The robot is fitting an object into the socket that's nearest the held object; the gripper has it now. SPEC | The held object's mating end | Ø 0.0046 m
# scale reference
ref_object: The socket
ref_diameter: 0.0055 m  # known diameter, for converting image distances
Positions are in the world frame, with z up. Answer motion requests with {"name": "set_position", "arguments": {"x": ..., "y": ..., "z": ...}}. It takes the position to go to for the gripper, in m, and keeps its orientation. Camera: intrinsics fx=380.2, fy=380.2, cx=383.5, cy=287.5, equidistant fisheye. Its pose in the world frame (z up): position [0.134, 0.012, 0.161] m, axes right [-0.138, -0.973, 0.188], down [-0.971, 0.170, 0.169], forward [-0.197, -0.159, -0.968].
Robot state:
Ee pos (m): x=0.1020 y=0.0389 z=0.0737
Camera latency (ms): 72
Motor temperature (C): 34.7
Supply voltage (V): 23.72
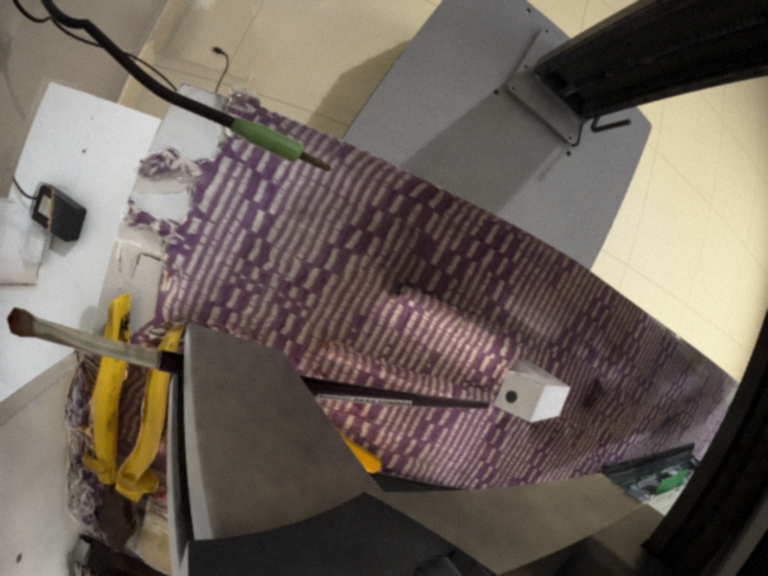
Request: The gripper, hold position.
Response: {"name": "set_position", "arguments": {"x": 0.1020, "y": 0.0389, "z": 0.0737}}
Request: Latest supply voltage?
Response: 23.72 V
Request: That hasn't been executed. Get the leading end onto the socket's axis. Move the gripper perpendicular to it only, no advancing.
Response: {"name": "set_position", "arguments": {"x": 0.1064, "y": 0.0331, "z": 0.0772}}
